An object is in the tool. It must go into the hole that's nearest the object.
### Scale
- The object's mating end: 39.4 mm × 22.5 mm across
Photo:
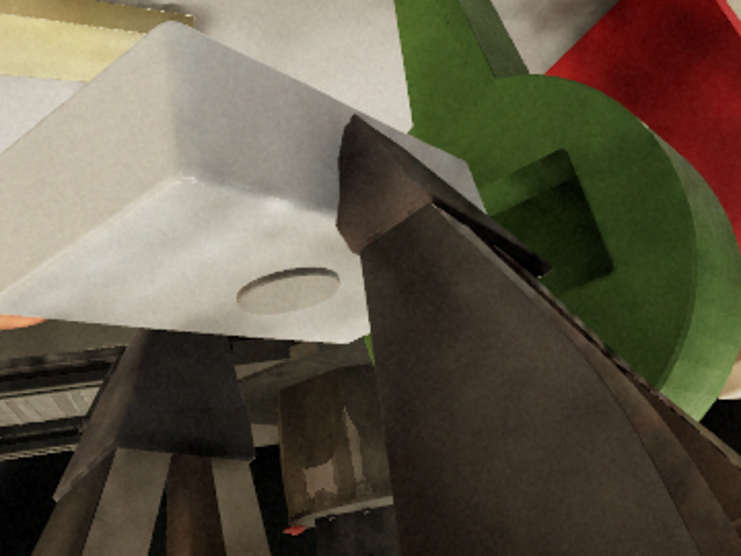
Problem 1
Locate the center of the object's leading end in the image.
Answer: (407, 253)

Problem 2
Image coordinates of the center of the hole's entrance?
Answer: (495, 247)

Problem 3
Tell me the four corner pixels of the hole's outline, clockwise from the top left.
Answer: (401, 228), (565, 146), (616, 272), (426, 346)

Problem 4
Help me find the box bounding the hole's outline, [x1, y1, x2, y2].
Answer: [401, 146, 616, 346]

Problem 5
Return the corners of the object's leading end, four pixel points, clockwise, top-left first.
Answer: (323, 241), (468, 160), (511, 268), (347, 345)

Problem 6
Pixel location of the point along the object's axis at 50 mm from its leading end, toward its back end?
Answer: (228, 206)

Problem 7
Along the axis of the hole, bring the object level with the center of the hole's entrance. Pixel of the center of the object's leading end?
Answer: (448, 267)

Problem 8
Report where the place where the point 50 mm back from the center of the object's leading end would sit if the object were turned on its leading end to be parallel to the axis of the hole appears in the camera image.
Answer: (213, 189)

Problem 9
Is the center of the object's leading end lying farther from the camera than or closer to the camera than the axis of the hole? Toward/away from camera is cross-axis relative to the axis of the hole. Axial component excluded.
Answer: farther

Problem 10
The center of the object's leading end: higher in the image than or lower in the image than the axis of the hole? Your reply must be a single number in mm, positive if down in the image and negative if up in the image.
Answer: +7.1

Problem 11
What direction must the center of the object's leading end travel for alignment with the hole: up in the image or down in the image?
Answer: up

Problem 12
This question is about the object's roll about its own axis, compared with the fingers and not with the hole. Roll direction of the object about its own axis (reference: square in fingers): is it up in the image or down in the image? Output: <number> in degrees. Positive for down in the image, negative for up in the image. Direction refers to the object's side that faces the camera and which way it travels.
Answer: +10

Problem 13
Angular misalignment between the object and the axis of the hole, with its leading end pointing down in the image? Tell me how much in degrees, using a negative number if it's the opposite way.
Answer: -2

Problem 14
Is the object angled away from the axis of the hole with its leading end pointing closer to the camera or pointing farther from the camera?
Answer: farther

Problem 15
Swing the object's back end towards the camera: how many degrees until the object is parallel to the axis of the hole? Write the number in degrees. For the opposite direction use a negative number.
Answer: -5

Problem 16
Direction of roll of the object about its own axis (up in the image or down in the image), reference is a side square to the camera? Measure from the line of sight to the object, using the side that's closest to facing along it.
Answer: up

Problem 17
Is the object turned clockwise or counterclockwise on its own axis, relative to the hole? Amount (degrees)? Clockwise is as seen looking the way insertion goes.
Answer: counterclockwise, 3 degrees
